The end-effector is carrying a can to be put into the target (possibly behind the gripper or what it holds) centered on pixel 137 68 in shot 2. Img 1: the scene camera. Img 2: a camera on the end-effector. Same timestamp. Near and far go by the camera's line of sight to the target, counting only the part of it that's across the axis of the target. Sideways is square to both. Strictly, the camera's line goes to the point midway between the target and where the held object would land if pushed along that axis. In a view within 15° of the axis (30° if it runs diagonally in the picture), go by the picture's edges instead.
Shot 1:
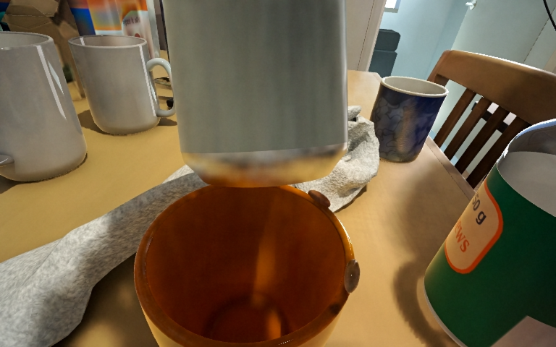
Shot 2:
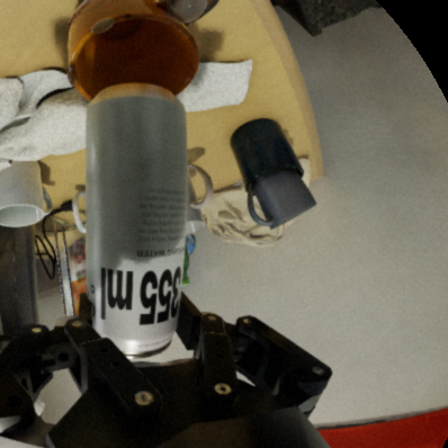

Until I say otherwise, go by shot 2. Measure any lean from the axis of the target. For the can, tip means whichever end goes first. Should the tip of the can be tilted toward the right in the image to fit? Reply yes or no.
no

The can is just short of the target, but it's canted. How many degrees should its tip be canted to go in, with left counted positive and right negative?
+16.1°

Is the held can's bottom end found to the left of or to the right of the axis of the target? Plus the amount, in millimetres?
7.5 mm left

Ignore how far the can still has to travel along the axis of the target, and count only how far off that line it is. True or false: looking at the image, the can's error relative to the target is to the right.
False

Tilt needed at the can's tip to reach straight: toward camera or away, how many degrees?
Away, 21.1°

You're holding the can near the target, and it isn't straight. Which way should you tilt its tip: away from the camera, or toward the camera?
away
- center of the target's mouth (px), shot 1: [250, 238]
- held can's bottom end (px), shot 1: [267, 175]
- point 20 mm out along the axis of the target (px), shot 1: [251, 201]
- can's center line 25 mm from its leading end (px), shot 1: [262, 105]
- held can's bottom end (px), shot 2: [135, 97]
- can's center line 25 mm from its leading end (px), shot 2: [136, 136]
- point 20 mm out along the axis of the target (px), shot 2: [144, 86]
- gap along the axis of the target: 28.7 mm
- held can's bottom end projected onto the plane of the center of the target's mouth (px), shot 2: [125, 70]
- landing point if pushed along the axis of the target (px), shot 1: [263, 229]

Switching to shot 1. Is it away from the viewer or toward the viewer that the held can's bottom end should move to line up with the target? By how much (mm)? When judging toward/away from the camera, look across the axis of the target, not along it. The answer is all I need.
5.3 mm toward

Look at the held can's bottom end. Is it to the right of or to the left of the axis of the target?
right

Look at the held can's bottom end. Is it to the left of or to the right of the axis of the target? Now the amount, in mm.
5.4 mm right

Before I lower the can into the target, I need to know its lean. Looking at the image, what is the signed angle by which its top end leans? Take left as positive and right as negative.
6.6°

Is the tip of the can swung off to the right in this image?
Yes.
